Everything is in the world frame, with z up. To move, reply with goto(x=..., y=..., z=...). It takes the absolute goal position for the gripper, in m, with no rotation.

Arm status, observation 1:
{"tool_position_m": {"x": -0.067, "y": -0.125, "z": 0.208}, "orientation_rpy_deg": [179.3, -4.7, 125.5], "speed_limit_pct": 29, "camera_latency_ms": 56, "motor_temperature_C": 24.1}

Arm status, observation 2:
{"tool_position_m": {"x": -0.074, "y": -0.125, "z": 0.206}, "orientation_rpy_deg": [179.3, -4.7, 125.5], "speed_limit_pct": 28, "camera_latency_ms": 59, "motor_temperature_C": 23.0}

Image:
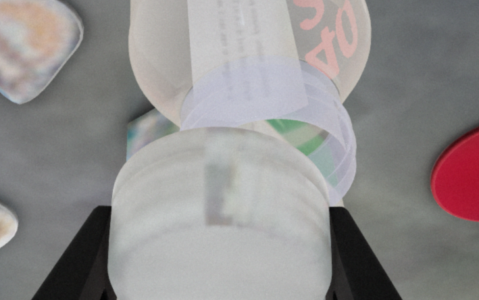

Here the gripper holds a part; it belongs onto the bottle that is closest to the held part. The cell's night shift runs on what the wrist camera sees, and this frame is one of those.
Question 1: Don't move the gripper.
goto(x=-0.074, y=-0.125, z=0.206)

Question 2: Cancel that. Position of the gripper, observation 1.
{"x": -0.067, "y": -0.125, "z": 0.208}

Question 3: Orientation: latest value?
[179.3, -4.7, 125.5]
